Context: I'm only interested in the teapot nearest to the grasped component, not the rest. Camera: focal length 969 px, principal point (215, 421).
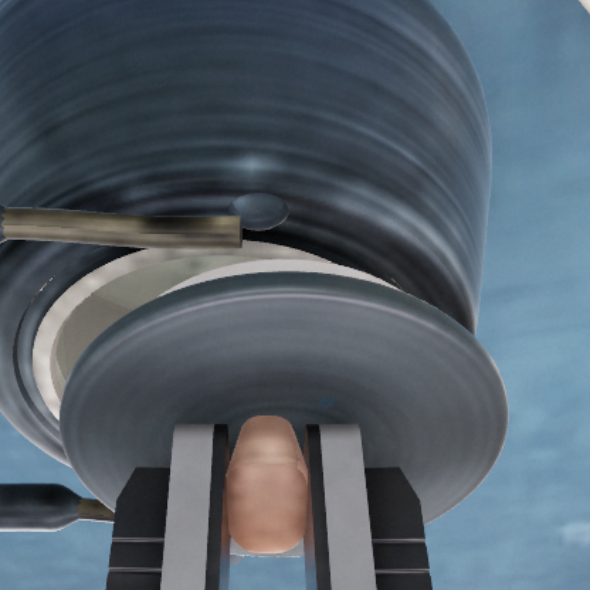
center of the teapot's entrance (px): (222, 380)
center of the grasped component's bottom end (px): (279, 378)
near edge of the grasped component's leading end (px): (282, 256)
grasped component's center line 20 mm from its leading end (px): (281, 493)
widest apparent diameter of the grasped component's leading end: 332 px
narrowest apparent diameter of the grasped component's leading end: 215 px
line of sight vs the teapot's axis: 51°
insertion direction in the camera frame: [0.01, -0.80, 0.59]
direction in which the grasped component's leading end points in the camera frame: [0.03, -0.79, 0.61]
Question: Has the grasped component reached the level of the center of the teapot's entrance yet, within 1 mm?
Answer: no
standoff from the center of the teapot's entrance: 7 mm
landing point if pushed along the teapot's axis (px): (278, 344)
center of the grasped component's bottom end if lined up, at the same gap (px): (221, 414)
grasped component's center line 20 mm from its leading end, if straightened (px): (283, 494)
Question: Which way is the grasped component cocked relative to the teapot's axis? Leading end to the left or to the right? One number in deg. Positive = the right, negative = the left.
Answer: 1
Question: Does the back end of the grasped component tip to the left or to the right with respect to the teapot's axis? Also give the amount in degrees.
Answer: left, 1°
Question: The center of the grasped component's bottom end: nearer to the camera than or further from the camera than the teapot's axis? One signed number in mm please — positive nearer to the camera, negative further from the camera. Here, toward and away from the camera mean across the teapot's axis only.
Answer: 9
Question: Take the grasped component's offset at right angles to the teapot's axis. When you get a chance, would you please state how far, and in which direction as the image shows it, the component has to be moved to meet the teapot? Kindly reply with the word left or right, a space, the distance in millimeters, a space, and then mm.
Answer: left 9 mm
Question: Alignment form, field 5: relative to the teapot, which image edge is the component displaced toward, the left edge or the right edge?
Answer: Right edge
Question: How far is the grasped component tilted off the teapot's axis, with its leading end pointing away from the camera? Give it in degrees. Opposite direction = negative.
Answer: 1
